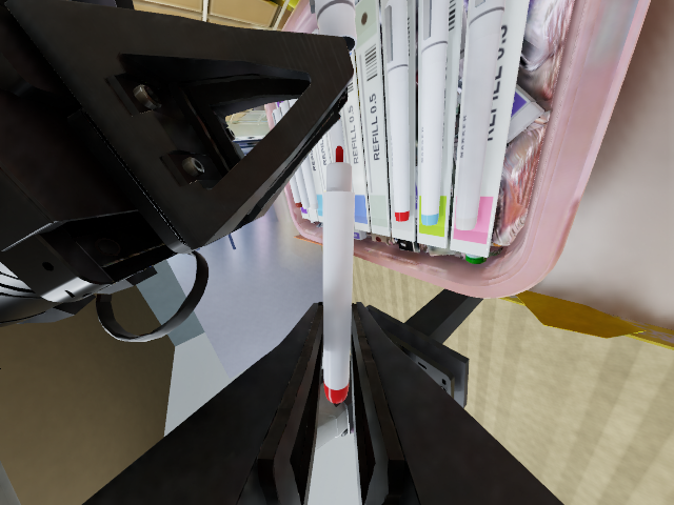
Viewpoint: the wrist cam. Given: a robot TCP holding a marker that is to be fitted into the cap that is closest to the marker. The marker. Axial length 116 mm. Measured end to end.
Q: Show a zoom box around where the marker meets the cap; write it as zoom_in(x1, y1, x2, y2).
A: zoom_in(130, 0, 480, 350)
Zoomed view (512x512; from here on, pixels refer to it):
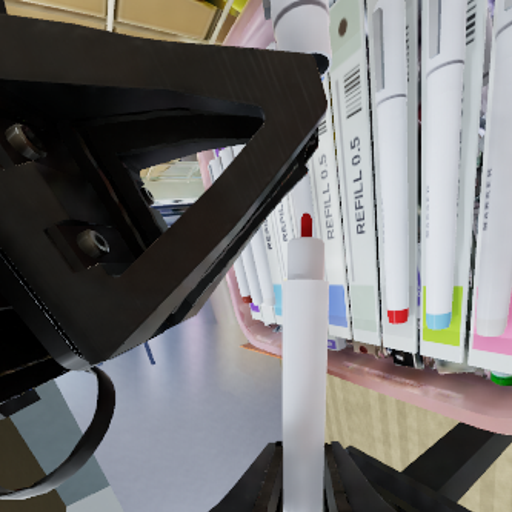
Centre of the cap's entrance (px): (307,69)
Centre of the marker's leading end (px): (306,212)
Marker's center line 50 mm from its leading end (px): (304,391)
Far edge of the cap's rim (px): (308,82)
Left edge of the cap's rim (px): (285,75)
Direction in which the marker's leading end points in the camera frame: [0.01, -0.98, -0.19]
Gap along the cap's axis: 34 mm
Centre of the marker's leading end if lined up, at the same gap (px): (326,213)
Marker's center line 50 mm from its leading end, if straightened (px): (332,381)
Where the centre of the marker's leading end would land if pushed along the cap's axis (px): (282,51)
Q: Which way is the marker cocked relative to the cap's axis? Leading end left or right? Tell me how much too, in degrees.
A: Right, 10°
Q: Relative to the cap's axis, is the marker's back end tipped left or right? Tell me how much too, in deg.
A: Left, 10°
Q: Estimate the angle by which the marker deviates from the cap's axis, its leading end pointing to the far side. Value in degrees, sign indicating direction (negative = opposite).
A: +9
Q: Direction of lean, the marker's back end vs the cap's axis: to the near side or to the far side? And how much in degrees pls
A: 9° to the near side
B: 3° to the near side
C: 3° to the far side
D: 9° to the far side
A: A
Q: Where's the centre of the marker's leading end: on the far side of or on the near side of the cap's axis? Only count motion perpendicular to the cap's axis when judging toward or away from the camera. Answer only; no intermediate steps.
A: Near side
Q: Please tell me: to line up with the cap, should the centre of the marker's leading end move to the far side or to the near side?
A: Far side
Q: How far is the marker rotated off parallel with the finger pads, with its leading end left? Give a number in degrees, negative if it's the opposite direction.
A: 0
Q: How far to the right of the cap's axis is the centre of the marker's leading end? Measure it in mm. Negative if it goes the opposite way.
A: -5
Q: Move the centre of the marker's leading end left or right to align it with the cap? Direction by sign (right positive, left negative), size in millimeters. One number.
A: +5
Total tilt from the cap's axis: 13°
